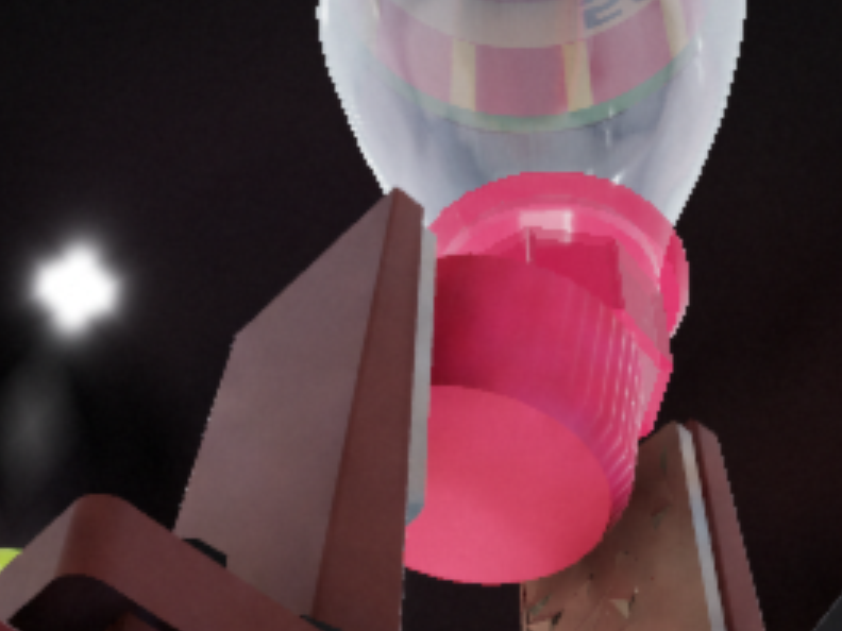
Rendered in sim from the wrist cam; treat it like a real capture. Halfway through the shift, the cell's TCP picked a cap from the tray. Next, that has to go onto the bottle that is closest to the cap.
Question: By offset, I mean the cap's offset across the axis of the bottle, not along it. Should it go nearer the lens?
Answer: No

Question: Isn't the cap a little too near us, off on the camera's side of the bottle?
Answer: Yes

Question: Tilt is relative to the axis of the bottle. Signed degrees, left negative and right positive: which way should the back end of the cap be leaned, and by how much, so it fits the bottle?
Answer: +10°

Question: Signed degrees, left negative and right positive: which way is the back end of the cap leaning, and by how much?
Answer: -10°

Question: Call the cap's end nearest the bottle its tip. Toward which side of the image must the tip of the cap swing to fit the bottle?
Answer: Left

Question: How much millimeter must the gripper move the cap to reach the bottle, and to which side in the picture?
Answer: 6.6 mm to the right

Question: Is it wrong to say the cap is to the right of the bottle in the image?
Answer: Yes

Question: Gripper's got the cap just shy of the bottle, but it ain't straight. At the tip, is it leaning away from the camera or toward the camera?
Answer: Toward
